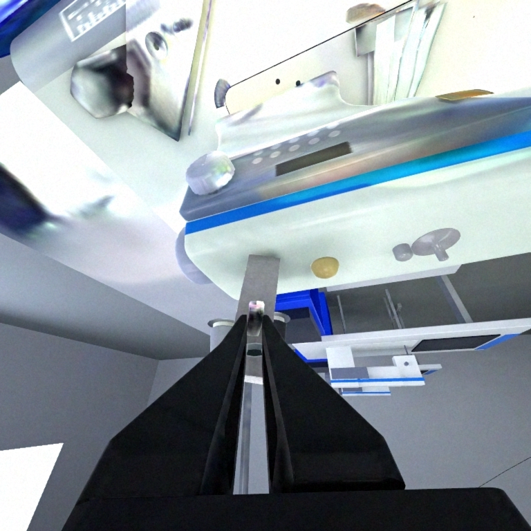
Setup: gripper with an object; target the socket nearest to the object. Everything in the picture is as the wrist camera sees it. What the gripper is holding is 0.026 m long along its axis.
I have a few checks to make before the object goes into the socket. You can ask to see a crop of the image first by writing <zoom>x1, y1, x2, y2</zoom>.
<zoom>200, 270, 300, 370</zoom>
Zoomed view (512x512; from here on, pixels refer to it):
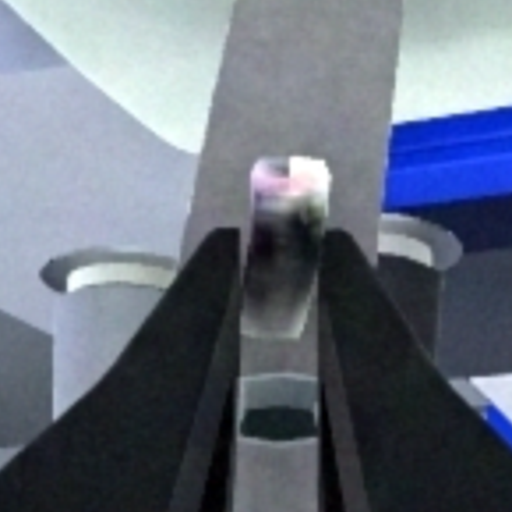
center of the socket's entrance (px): (281, 408)
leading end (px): (270, 320)
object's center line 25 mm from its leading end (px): (289, 182)
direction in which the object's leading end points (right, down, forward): [-0.11, 0.74, 0.66]
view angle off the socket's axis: 12°
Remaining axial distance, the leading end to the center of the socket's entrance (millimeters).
Hard to tell from nearly end-on: about 4 to 19 mm. A look from the side would help.
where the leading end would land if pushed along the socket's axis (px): (268, 357)
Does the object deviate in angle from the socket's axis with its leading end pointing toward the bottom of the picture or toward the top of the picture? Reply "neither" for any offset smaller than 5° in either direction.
down
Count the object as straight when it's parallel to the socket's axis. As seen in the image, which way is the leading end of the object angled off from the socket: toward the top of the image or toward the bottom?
bottom
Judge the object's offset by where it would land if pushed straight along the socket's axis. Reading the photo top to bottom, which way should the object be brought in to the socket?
Toward the bottom
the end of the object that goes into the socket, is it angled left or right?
left
